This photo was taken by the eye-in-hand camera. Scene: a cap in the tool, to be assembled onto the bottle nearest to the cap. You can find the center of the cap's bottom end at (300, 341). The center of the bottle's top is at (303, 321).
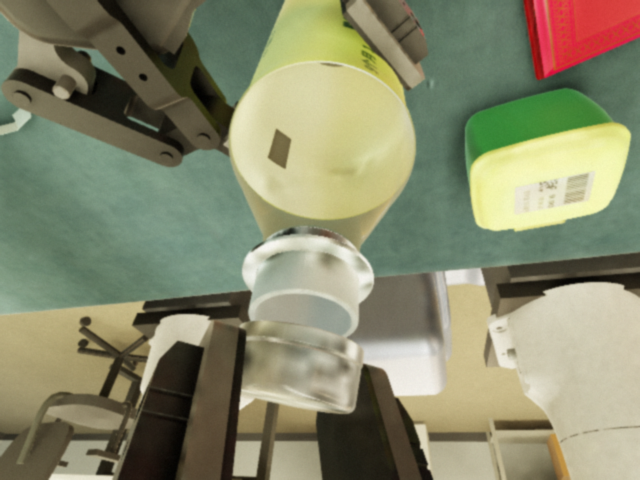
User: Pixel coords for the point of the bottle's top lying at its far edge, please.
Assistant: (300, 345)
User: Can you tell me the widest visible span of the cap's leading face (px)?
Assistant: 128 px
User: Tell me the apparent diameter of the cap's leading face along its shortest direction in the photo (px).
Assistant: 29 px
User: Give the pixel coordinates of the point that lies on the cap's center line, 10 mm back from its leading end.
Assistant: (291, 389)
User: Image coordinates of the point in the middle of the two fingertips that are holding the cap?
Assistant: (285, 396)
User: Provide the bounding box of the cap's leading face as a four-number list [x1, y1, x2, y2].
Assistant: [238, 320, 364, 358]
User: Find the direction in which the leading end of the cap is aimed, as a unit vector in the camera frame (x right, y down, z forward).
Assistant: [0.18, -0.86, 0.48]
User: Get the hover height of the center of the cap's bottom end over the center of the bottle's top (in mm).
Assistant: 4.0 mm
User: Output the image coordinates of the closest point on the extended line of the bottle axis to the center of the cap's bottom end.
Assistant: (301, 337)
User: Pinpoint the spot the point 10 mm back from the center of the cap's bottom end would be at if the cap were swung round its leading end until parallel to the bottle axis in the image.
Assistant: (296, 387)
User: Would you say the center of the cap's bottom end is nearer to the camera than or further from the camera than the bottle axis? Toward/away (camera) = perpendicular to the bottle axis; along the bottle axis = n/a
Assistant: Further
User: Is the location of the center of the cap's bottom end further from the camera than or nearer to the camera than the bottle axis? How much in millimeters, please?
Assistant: Further, 1.8 mm
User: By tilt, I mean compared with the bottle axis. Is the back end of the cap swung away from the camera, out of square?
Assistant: Yes
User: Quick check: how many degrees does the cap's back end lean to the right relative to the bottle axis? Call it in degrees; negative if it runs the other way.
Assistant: -6
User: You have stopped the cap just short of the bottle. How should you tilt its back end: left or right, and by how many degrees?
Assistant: Right, 6°
